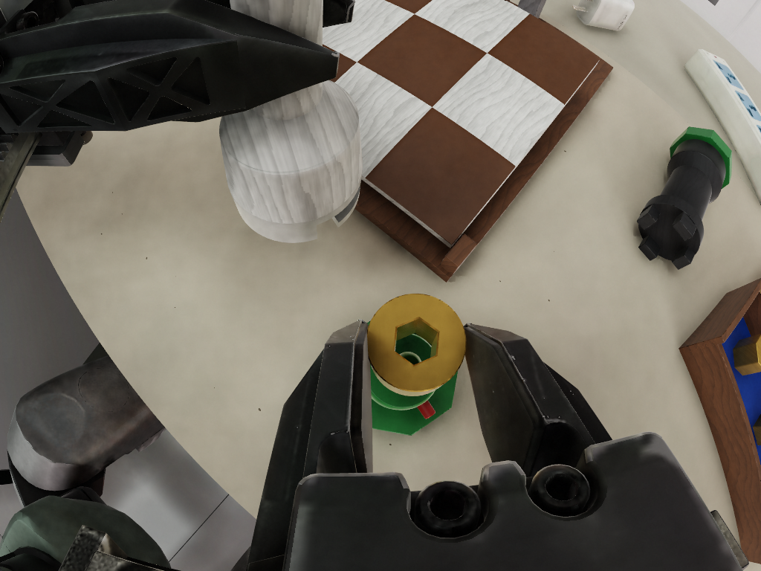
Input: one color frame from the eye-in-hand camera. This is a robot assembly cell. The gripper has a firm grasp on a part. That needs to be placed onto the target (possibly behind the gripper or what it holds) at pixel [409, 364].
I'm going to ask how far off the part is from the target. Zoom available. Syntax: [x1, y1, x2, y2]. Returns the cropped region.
[360, 290, 480, 410]
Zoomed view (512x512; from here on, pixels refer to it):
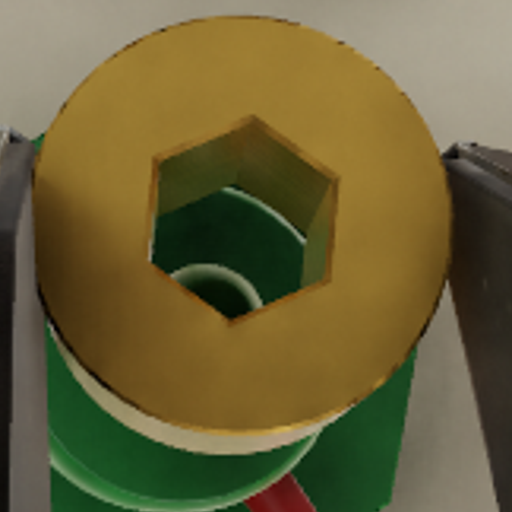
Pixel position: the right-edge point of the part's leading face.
[409, 264]
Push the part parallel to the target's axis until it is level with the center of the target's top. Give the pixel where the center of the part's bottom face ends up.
[221, 273]
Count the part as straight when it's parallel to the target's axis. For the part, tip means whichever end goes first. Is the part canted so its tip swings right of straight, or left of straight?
Right
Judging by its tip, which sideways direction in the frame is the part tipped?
Right
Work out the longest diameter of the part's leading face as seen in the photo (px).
368 px
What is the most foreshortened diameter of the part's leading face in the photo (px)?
361 px
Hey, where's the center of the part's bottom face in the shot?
[226, 269]
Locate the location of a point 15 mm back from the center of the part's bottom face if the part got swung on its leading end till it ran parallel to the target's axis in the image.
[263, 235]
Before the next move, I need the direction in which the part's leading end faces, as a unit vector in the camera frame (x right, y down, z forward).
[0.03, 0.35, 0.94]
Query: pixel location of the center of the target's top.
[211, 320]
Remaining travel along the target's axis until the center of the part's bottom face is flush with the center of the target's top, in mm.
Unclear when looking along the axis: probably 0 to 10 mm. A look from the side would settle it.
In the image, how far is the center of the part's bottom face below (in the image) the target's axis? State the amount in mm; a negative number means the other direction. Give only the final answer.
-3.4
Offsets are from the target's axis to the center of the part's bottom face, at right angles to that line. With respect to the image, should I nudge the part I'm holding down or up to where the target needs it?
down
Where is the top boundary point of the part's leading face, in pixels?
[222, 91]
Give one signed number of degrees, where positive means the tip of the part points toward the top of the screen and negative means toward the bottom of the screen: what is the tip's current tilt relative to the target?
-2
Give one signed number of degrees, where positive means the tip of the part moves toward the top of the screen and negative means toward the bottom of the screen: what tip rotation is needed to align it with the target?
2
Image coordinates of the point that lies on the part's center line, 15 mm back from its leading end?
[239, 225]
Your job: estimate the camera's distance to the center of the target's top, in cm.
11.6 cm
